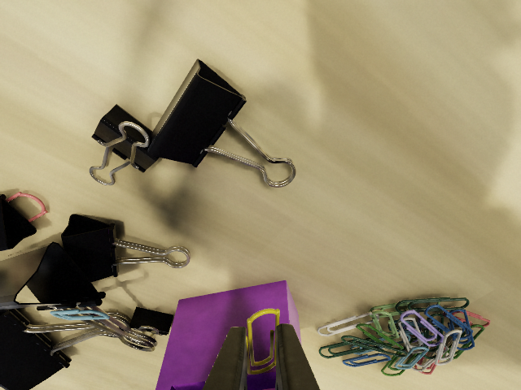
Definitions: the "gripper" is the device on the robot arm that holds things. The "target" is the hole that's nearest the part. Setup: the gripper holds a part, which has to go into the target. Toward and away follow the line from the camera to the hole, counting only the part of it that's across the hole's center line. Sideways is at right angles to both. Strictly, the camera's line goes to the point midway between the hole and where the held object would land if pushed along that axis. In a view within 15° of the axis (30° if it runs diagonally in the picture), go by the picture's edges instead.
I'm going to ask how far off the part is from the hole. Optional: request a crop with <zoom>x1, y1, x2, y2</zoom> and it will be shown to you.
<zoom>170, 240, 320, 390</zoom>
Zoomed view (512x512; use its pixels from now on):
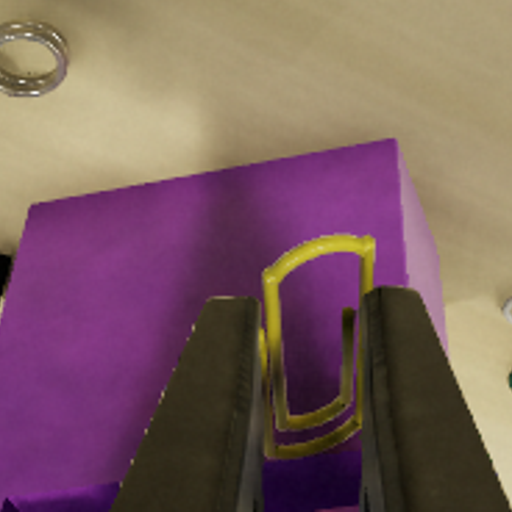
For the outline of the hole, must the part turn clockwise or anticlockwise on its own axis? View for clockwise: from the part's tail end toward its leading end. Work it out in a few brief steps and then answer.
Across its leading end, its midline runs from [281, 461] to [349, 437]
Matched to the hole, that would run from [279, 449] to [351, 448]
So it's rolled about 17° anticlockwise
=> clockwise
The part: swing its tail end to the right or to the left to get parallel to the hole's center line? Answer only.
left
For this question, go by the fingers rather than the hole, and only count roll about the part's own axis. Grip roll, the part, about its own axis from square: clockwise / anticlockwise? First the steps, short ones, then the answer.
Across its leading end, its midline runs from [281, 461] to [349, 437]
Square in the fingers, that would run from [279, 449] to [351, 449]
So it's rolled about 18° anticlockwise
=> anticlockwise
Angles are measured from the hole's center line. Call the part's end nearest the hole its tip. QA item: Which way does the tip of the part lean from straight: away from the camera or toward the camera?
The tip leans 12° away from the camera.
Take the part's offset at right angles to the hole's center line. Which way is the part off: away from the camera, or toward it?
away
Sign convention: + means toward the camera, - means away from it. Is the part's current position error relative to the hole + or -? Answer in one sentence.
The error is -.
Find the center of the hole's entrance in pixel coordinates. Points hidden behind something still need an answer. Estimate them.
[299, 484]
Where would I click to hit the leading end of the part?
[315, 449]
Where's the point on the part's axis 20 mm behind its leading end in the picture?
[313, 363]
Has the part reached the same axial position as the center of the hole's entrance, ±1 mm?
yes
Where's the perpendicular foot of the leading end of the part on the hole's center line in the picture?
[296, 480]
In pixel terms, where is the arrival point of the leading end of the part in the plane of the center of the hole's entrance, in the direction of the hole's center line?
[318, 453]
